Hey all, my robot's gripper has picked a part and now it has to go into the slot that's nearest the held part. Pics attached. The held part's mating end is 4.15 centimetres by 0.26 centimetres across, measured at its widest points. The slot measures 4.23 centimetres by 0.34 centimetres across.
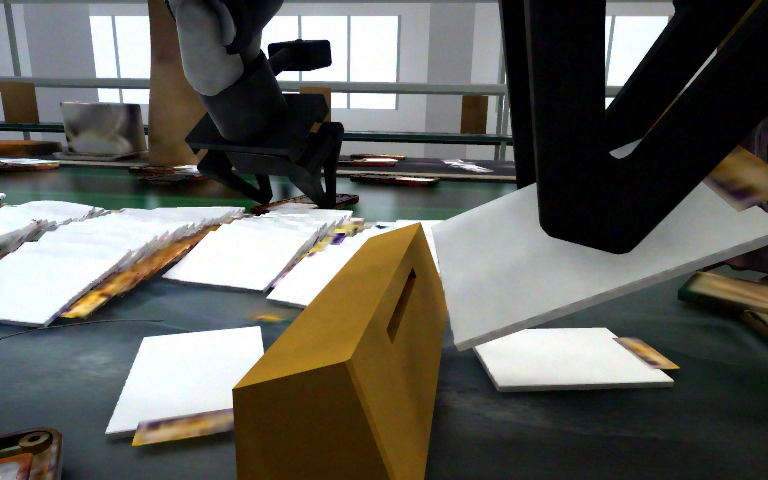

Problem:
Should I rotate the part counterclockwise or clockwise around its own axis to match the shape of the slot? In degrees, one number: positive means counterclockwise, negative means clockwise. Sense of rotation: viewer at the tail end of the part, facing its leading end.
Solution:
-24

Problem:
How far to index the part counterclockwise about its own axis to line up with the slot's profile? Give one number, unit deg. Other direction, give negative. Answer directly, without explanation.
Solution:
-24

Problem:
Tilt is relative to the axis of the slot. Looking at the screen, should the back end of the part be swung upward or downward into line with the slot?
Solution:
downward

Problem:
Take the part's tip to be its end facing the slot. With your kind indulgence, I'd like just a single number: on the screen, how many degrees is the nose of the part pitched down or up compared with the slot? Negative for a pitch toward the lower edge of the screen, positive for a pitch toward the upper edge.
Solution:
-6°

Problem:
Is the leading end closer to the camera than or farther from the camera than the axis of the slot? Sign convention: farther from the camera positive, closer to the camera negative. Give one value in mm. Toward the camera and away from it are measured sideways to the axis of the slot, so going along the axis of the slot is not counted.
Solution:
0

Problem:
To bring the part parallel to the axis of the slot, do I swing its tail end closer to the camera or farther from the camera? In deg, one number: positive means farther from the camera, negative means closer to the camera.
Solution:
1

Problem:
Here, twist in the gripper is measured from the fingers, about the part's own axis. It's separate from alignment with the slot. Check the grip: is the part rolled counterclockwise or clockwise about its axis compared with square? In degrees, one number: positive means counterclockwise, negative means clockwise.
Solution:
27

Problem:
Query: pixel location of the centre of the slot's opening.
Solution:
(404, 298)

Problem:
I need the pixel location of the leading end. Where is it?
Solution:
(441, 280)

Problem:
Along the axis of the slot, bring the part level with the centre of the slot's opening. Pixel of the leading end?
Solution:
(401, 291)

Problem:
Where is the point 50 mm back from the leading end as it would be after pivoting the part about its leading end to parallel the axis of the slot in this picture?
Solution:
(679, 214)
